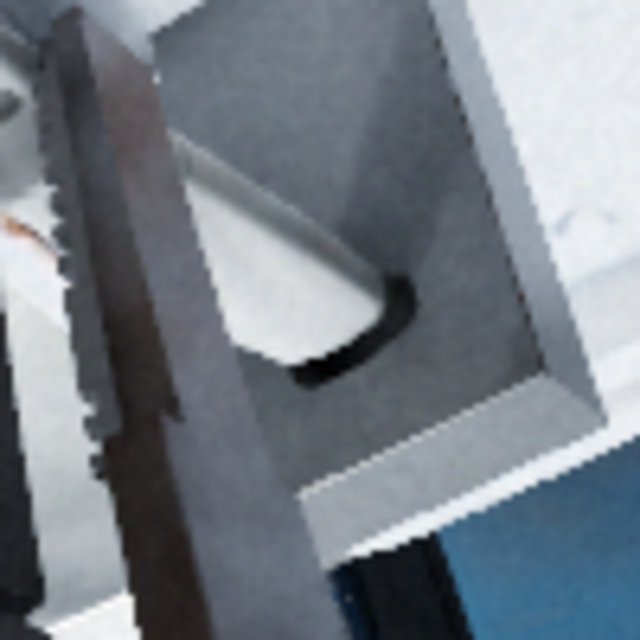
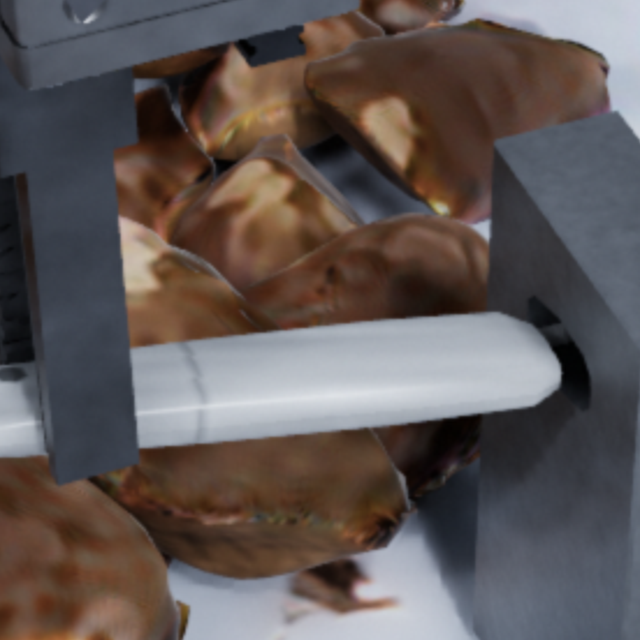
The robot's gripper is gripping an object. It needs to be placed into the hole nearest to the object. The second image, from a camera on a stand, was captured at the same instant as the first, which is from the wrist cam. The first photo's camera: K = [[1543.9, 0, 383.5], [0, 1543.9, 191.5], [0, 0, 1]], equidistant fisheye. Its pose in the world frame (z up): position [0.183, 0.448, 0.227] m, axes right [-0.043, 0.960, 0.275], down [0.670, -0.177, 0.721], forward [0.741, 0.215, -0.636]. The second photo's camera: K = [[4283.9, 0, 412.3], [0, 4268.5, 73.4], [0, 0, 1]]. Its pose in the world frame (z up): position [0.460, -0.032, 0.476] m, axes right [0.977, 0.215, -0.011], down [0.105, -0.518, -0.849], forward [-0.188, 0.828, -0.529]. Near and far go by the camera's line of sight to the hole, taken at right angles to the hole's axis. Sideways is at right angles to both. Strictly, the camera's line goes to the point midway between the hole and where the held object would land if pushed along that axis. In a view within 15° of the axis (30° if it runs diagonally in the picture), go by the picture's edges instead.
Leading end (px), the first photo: (345, 326)
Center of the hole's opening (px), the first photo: (351, 329)
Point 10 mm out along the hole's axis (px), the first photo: (313, 303)
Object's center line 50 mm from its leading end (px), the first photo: (153, 208)
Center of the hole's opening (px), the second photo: (558, 353)
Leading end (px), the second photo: (549, 355)
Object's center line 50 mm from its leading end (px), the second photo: (238, 386)
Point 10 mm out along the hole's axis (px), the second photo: (498, 369)
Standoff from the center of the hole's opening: 1.6 mm
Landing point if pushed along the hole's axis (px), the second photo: (558, 353)
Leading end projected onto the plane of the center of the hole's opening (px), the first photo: (351, 330)
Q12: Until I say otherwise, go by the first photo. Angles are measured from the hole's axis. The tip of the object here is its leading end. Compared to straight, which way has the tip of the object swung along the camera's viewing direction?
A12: Away from the camera
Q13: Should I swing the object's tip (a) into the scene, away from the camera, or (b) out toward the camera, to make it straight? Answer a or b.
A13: b
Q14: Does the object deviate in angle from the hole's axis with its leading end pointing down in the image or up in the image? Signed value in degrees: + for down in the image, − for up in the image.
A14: -2
